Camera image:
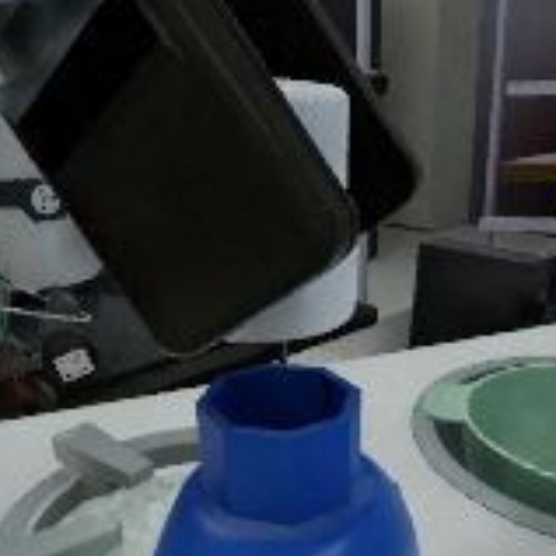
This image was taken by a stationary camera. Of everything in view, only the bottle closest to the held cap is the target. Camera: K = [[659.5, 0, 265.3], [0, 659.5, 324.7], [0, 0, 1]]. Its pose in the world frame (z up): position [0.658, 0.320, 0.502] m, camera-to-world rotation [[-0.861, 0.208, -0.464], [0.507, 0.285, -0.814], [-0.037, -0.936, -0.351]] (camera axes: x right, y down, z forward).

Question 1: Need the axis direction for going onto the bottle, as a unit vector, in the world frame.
[0.00, 0.00, -1.00]
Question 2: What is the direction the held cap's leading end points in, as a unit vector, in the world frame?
[0.06, -0.09, -0.99]
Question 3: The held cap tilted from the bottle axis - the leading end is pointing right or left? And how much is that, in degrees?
left, 6°
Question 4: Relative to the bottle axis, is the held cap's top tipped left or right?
right
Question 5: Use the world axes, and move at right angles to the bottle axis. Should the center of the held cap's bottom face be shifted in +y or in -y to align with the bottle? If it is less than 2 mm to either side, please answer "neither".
+y
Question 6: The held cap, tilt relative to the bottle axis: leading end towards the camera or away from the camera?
away
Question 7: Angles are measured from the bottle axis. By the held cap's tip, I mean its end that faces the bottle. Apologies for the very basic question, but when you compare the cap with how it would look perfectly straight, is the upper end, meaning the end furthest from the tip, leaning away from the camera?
No
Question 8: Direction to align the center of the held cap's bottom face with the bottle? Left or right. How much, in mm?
right, 3.7 mm
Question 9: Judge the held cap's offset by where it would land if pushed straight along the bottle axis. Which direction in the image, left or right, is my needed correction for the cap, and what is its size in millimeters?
Right, 3.7 mm
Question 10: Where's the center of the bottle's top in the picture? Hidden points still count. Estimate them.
[279, 396]
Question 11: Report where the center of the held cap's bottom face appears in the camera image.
[244, 298]
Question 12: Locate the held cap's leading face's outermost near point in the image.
[242, 344]
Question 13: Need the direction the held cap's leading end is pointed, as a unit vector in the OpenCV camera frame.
[-0.06, 0.92, 0.39]
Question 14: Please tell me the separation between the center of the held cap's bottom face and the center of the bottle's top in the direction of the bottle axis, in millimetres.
12.1 mm
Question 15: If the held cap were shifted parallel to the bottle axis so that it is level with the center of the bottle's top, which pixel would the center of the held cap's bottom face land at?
[248, 392]
